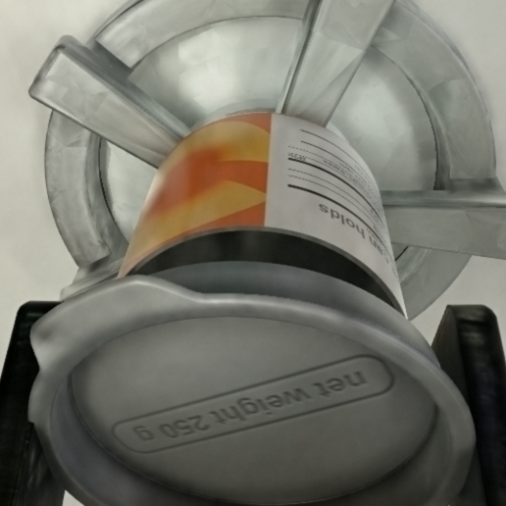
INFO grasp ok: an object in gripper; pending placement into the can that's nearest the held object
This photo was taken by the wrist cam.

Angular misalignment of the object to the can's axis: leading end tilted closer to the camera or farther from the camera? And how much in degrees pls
8° closer

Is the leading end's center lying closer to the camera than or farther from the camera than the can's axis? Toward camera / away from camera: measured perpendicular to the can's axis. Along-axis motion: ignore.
closer
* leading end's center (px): (248, 401)
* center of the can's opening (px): (253, 356)
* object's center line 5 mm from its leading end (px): (247, 428)
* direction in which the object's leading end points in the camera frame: [0.10, -0.60, 0.79]
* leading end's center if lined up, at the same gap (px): (245, 474)
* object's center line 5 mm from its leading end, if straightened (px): (247, 425)
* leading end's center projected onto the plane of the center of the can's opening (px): (256, 289)
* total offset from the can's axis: 17 mm
